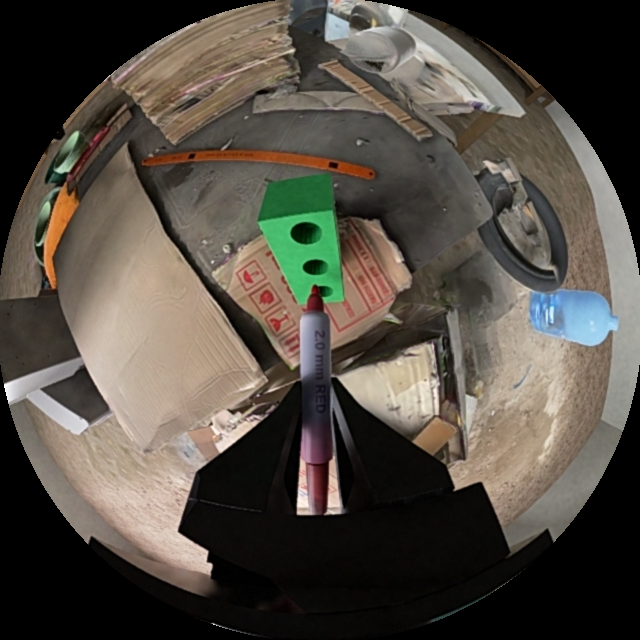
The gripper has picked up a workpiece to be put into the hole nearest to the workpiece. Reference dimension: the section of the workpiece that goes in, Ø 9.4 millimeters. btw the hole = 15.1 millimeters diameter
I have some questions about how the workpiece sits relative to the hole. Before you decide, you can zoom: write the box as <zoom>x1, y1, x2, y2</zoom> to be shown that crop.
<zoom>290, 250, 390, 350</zoom>
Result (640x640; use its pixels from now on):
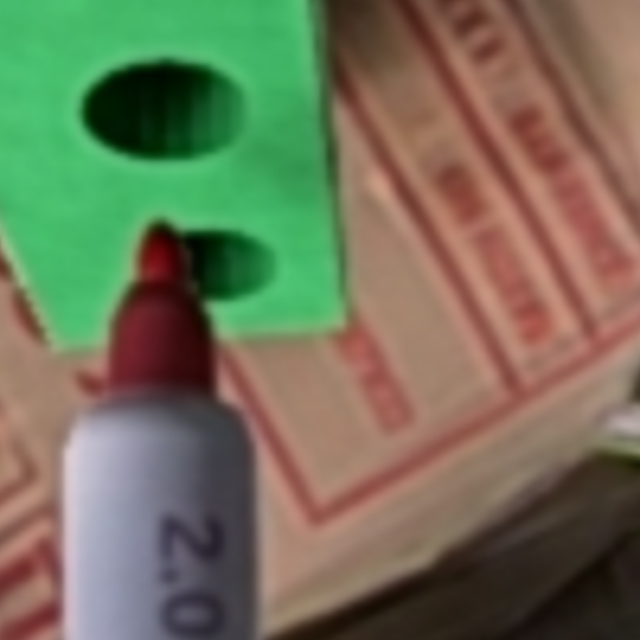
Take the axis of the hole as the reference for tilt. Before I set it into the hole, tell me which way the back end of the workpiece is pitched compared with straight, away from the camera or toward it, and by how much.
Away from the camera by 15°
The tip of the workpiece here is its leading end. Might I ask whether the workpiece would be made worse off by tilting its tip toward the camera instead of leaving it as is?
Yes
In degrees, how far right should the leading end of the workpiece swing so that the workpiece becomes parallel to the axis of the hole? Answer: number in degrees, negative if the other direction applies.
1
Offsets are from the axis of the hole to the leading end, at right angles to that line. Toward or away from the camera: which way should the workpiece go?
Toward the camera
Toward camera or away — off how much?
2 mm away from the camera.
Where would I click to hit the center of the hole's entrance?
(165, 113)
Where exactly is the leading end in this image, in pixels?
(160, 219)
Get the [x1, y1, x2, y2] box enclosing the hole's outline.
[80, 59, 251, 161]
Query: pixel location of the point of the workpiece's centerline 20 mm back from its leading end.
(162, 450)
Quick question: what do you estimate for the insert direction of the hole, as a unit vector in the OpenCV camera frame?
[-0.01, -0.92, 0.40]
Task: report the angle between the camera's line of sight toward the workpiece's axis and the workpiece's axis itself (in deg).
73
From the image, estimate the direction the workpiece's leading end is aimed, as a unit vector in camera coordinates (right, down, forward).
[-0.01, -0.99, 0.14]
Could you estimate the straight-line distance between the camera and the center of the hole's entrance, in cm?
12.7 cm
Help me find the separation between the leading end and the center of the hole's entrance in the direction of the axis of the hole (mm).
10
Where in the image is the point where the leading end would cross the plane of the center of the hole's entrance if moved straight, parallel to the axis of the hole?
(161, 126)
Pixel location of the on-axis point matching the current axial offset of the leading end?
(164, 207)
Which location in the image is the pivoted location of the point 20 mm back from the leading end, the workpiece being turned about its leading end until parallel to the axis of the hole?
(159, 432)
